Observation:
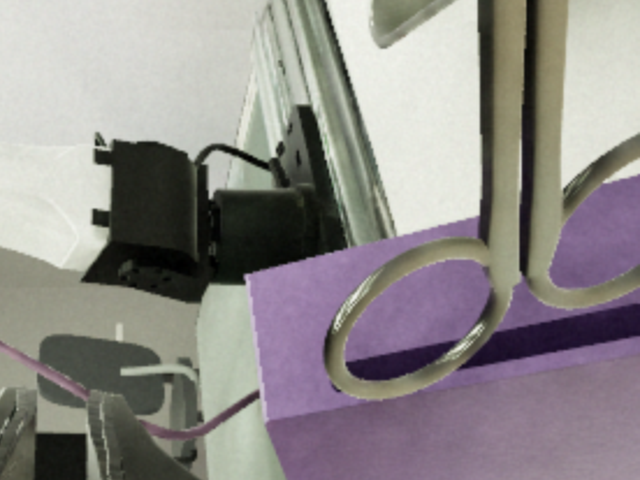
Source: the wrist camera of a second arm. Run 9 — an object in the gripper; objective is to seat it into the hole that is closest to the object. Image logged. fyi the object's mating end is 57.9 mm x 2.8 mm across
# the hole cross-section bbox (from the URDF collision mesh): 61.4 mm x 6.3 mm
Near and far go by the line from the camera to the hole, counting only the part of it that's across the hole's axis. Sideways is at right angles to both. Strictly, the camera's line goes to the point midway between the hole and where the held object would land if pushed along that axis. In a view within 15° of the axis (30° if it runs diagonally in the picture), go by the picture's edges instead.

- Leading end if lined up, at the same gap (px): [525, 311]
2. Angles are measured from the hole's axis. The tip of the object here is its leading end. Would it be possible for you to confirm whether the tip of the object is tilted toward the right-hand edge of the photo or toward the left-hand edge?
It is tilted toward the right-hand edge.
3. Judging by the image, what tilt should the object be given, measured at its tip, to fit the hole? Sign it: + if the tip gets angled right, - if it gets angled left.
-3°
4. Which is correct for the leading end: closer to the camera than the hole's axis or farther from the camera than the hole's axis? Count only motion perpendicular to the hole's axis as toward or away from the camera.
Closer
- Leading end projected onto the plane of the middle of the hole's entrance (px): [514, 369]
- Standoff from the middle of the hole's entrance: 0.0087 m
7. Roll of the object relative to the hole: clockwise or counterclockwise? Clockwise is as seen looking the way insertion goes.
Counterclockwise
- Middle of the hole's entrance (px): [521, 342]
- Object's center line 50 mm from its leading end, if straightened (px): [550, 68]
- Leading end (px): [518, 338]
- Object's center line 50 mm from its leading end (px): [521, 60]
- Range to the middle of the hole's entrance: 14.9 cm
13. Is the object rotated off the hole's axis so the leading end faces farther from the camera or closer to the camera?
Closer
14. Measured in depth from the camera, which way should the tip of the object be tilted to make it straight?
Away from the camera
